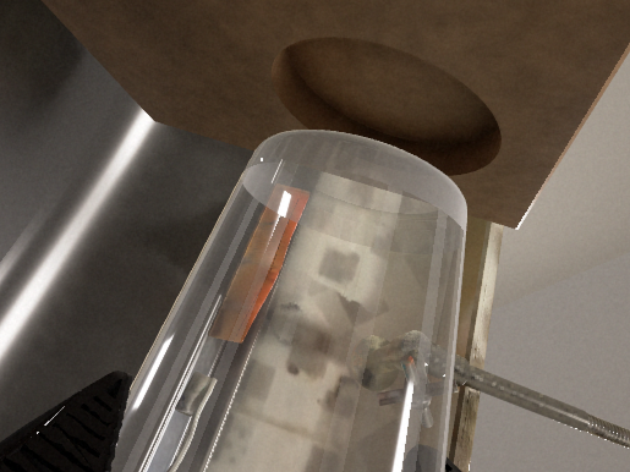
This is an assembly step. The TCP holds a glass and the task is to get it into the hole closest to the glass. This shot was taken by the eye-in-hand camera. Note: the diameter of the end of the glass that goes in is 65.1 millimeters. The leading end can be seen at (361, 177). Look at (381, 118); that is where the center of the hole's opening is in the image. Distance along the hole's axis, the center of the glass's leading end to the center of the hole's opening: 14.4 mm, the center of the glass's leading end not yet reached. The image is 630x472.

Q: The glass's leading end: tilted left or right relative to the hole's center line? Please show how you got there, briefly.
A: Leading end at (361, 177)
50 mm back along its center line: (311, 350)
If it were straight, that would be at (296, 345)
The difference has a component of 15.0 px right
At about 3.84 px/mm, that's 15.0 / 3.84 = 3.9 mm
Its rear end leans asin(3.9 / 50) = 4° that way, so its leading end points left
Final answer: left
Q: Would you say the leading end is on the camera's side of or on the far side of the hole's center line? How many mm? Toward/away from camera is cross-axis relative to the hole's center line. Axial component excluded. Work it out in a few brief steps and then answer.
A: Leading end at (361, 177), hole at (381, 118)
Gap along the axis ≈ 14.4 mm
Pushed straight in, it lands at (377, 136)
Its miss has a component of 18.1 px away from the camera
Scale that way ≈ 1.53 px/mm
Offset = 18.1 / 1.53 = 11.8 mm
Final answer: far side, 11.8 mm
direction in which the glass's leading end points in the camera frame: [0.27, -0.90, 0.34]
